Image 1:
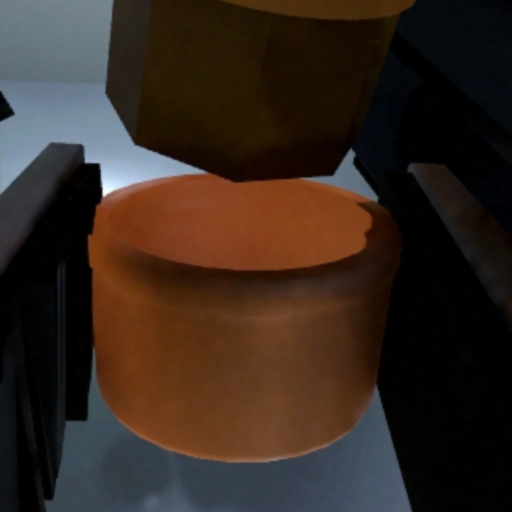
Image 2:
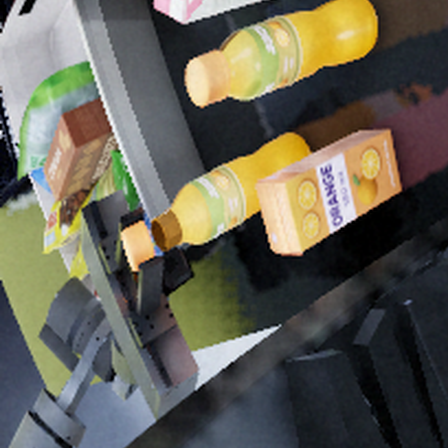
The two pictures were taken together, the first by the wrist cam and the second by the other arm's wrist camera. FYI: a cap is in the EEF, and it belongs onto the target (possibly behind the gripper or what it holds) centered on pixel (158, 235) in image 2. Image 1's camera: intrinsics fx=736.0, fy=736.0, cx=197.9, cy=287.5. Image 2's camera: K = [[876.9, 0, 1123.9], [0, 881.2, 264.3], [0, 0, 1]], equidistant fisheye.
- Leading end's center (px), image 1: (241, 217)
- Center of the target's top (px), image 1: (235, 114)
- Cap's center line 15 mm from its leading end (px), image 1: (235, 349)
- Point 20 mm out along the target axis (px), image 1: (201, 267)
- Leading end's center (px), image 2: (148, 241)
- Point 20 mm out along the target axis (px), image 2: (139, 246)
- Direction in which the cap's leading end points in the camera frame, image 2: [0.26, -0.38, 0.89]
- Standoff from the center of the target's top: 7 mm
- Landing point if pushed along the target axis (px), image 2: (155, 237)
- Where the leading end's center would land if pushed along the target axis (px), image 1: (257, 155)
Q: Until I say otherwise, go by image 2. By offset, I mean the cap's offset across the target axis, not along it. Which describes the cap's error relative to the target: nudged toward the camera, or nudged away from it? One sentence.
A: It's nudged away from the camera.
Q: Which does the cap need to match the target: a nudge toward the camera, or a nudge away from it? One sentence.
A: It needs a nudge toward the camera.
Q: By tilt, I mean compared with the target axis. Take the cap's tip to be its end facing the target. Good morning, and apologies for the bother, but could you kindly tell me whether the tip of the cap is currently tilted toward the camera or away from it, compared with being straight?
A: Toward
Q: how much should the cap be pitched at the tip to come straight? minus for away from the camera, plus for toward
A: -17°
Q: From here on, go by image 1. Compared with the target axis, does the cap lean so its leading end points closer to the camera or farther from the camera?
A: Farther
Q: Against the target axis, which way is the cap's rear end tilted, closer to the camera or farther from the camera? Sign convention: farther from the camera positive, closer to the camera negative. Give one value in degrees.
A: -14
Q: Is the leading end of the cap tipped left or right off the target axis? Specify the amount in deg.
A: Left, 10 degrees
